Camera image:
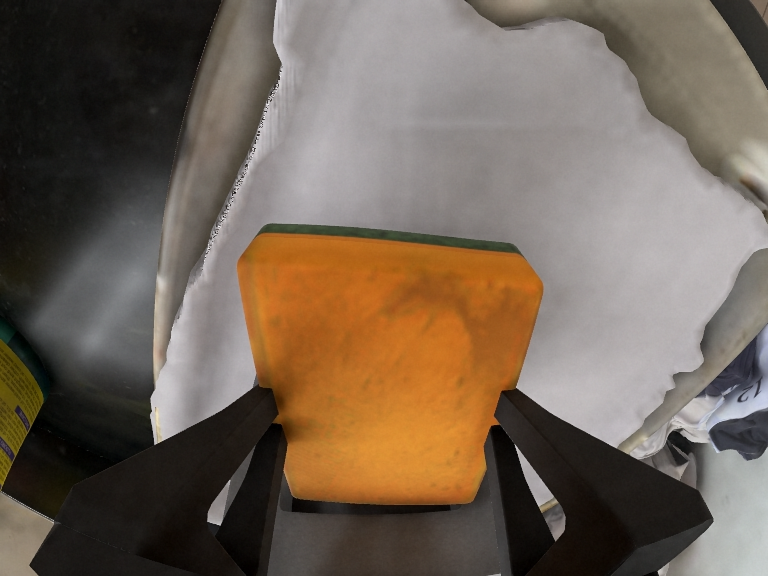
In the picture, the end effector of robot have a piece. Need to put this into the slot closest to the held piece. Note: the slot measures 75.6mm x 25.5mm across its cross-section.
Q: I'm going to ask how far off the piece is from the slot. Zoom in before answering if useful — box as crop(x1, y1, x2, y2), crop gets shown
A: crop(180, 156, 600, 576)
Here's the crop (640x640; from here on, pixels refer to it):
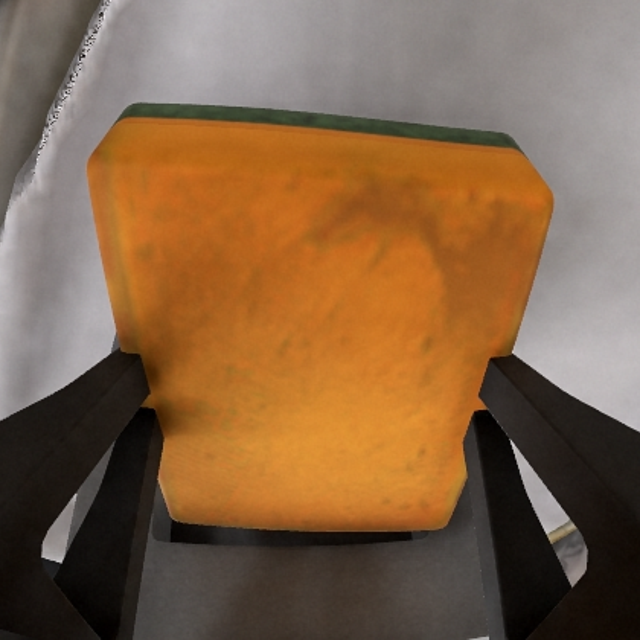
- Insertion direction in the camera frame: [-0.01, 0.80, 0.60]
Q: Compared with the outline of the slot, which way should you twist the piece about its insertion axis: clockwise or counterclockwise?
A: Twist it counterclockwise.
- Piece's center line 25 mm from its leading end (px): (313, 448)
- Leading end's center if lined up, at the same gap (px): (289, 497)
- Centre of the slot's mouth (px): (289, 504)
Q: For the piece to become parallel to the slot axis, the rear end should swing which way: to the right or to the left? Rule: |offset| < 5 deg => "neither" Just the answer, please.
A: neither
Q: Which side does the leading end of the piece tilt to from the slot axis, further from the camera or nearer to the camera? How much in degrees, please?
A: 6 deg nearer
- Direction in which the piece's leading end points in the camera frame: [-0.03, 0.86, 0.51]
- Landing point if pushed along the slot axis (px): (309, 506)
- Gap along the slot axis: 5.0 mm
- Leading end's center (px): (309, 499)
